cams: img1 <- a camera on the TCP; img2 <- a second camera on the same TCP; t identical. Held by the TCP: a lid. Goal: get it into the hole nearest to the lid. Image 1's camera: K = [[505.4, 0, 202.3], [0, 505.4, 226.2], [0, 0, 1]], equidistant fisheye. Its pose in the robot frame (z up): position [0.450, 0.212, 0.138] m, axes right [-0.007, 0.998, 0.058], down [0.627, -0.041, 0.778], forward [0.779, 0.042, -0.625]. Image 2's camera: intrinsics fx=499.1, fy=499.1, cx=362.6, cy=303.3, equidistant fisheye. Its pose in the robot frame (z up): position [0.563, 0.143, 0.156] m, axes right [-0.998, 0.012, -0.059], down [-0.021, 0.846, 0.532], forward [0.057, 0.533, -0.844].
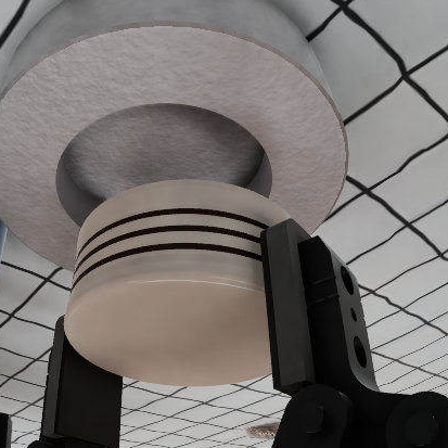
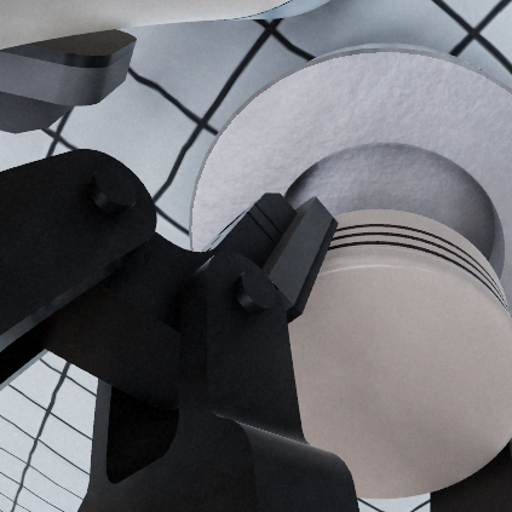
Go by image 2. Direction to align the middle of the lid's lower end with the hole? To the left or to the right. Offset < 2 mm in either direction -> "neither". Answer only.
neither

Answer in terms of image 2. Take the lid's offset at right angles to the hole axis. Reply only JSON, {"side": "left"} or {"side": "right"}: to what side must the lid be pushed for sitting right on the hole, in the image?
{"side": "right"}

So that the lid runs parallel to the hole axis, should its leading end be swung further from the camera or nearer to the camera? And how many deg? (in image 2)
4° nearer

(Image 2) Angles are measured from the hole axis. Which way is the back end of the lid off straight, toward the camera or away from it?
Toward the camera, by 4°.

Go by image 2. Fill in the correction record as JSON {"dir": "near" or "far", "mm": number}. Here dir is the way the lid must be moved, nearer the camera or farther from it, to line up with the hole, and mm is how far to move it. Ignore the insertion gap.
{"dir": "near", "mm": 7.1}

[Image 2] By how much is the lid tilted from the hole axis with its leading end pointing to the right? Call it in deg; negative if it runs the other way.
0
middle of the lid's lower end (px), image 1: (190, 257)
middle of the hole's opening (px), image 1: (164, 190)
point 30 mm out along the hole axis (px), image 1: (165, 271)
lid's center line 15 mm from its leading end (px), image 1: (189, 304)
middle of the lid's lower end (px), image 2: (380, 332)
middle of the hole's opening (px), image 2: (385, 259)
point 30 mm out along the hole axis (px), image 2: (383, 319)
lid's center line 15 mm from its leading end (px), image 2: (377, 368)
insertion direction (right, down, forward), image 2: [0.06, -0.53, 0.84]
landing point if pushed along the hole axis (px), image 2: (382, 281)
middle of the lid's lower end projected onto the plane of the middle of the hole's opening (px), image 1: (187, 191)

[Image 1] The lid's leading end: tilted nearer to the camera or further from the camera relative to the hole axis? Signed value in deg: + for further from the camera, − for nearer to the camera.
0

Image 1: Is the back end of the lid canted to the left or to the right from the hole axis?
left

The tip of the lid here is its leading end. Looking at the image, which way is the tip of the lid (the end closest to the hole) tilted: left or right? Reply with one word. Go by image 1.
right
